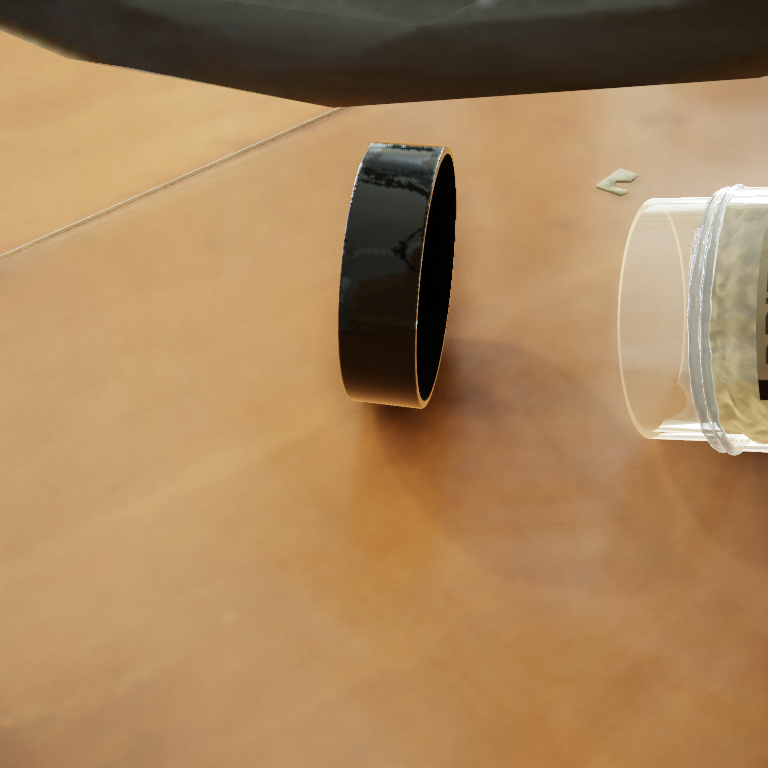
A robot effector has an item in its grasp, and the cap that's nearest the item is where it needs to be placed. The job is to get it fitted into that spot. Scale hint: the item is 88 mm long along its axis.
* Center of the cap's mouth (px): [437, 278]
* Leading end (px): [653, 319]
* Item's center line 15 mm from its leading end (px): [743, 319]
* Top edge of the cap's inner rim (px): [449, 152]
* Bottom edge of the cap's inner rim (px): [424, 402]
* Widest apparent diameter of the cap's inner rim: 249 px
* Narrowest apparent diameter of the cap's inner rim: 31 px
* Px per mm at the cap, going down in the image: 6.0
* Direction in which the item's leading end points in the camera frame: [-0.90, -0.03, 0.44]
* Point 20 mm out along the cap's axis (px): [556, 289]
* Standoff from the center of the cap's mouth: 36 mm
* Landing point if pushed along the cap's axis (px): [437, 298]

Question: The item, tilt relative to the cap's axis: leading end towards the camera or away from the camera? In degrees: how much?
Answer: Away, 17°

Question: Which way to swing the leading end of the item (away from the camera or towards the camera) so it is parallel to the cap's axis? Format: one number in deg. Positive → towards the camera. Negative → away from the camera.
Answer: 17

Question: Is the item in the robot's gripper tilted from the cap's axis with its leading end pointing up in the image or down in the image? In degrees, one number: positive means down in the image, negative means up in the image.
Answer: 5

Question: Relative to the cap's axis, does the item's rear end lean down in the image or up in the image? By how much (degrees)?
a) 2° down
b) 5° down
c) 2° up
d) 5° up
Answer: d

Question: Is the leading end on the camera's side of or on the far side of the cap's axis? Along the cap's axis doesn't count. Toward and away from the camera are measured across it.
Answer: Far side
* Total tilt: 18°
